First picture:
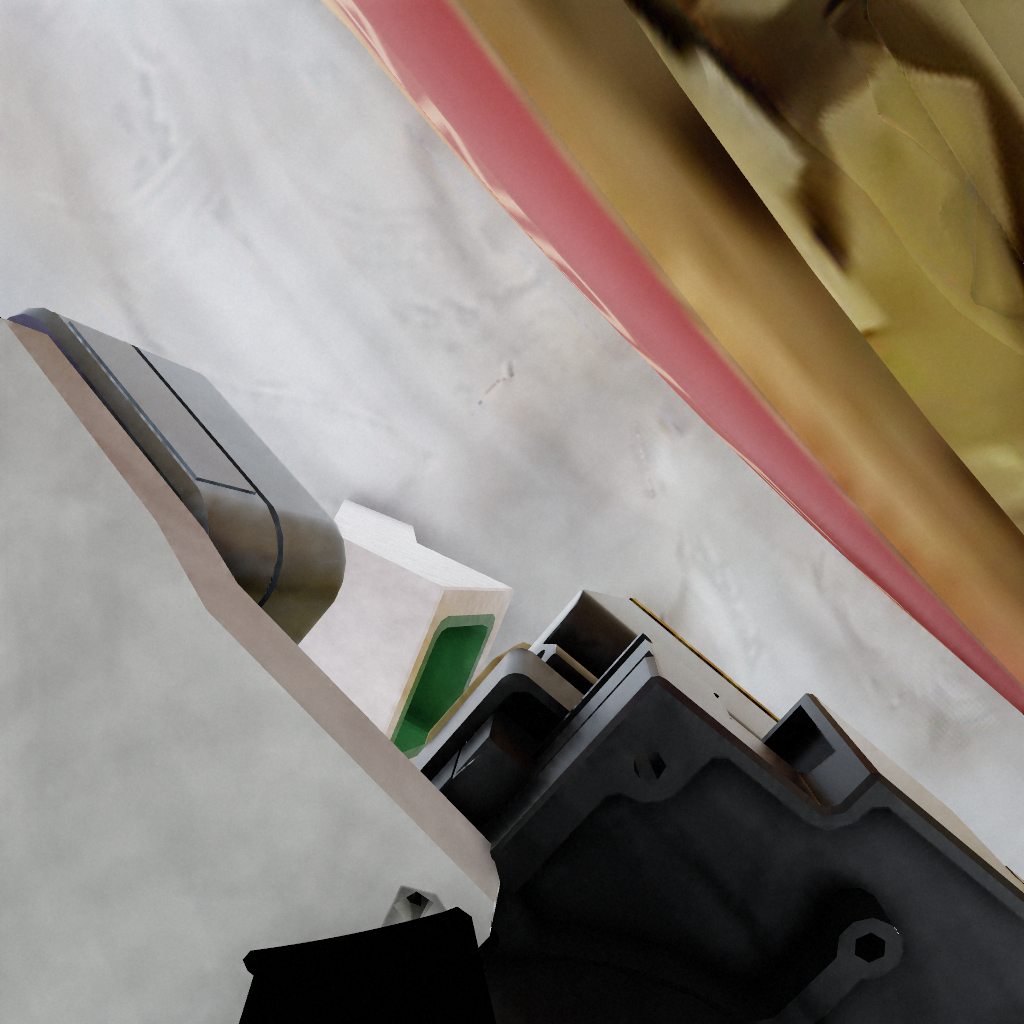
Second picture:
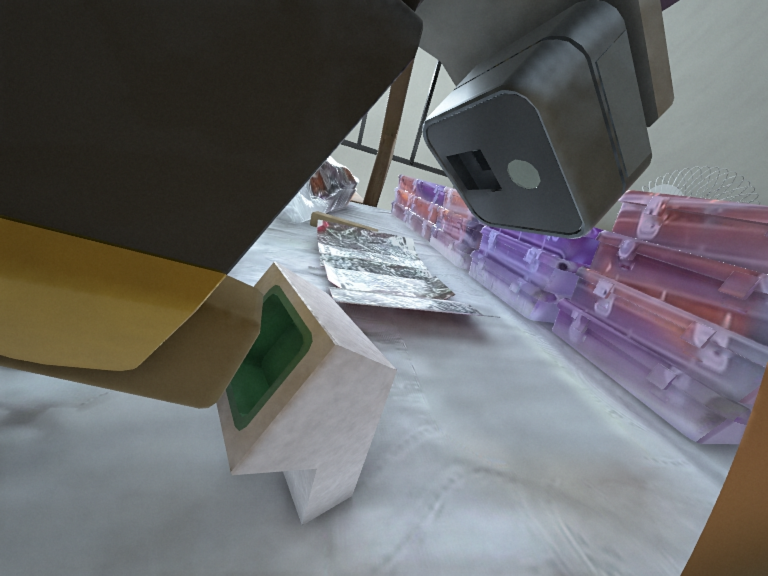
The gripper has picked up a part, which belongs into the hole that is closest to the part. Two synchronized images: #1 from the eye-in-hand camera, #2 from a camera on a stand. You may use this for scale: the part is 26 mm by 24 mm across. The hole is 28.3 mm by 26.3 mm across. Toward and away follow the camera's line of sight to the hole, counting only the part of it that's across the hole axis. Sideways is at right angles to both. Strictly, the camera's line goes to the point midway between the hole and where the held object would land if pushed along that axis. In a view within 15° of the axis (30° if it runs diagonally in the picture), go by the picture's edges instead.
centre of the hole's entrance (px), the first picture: (442, 686)
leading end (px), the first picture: (473, 687)
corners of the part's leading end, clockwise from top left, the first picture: (497, 652), (523, 636), (452, 717), (417, 743)
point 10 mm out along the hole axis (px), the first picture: (482, 707)
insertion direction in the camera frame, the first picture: [-0.86, -0.37, 0.36]
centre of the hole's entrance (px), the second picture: (259, 348)
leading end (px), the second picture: (243, 344)
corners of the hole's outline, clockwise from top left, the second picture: (273, 290), (306, 342), (241, 422), (222, 352)
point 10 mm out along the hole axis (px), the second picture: (227, 337)
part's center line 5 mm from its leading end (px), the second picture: (224, 337)
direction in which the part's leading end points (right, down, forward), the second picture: [0.76, 0.44, 0.47]
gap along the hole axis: 0.70 cm
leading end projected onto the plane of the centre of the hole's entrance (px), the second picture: (266, 351)
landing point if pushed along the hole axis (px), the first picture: (445, 672)
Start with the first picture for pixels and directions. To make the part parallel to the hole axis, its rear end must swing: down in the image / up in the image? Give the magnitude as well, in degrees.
up, 15.5 degrees
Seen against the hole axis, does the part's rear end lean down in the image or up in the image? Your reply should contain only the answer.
down
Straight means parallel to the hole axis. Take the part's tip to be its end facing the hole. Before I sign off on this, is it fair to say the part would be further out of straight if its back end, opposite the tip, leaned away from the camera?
Yes
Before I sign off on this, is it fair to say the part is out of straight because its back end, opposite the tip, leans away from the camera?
Yes
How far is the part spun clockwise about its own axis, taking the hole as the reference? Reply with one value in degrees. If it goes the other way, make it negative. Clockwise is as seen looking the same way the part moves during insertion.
0.2
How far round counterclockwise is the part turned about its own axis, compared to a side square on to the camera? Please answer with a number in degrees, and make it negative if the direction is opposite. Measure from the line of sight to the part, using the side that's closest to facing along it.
18.7
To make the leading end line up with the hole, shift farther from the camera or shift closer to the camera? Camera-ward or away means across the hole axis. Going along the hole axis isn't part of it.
farther
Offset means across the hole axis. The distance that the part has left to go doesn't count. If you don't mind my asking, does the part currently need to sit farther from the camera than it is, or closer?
farther
